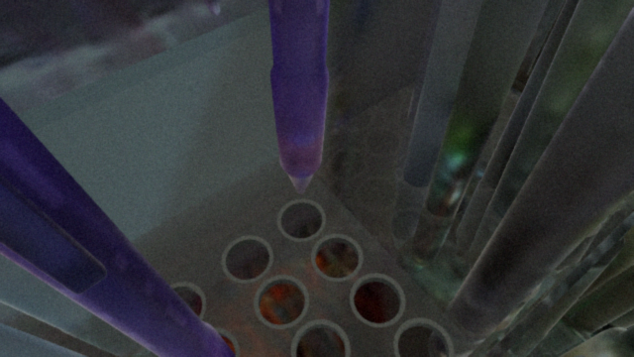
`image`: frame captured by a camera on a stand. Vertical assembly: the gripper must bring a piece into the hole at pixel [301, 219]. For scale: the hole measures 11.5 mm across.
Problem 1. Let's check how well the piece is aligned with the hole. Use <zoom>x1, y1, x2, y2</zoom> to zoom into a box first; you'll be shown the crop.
<zoom>180, 90, 370, 280</zoom>
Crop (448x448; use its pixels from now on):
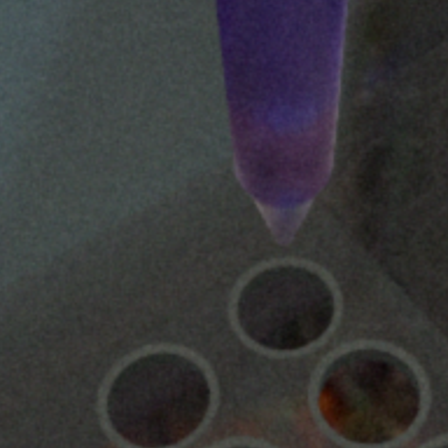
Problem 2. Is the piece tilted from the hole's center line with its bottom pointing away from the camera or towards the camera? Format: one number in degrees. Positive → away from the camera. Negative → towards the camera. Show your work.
Bottom at (284, 242)
30 mm back along its center line: (282, 76)
If it were straight, that would be at (266, 62)
The difference has a component of 14.1 px towards the camera
At about 7.75 px/mm, that's 14.1 / 7.75 = 1.8 mm
Its top leans asin(1.8 / 30) = 3° that way, so its bottom points away from the camera
Answer: 3
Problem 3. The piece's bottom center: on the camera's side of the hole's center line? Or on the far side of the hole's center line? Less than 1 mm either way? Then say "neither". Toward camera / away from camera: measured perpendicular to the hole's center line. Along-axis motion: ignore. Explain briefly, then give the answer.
Bottom at (284, 242), hole at (285, 305)
Gap along the axis ≈ 4.4 mm
Pushed straight in, it lands at (286, 263)
Its miss has a component of 42.1 px away from the camera
Scale that way ≈ 7.08 px/mm
Offset = 42.1 / 7.08 = 5.9 mm
Answer: Far side
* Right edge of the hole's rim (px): (334, 300)
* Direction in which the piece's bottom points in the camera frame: [-0.03, 0.54, 0.84]
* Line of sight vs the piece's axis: 31°
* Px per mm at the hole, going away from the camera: 7.3
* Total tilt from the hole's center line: 4°
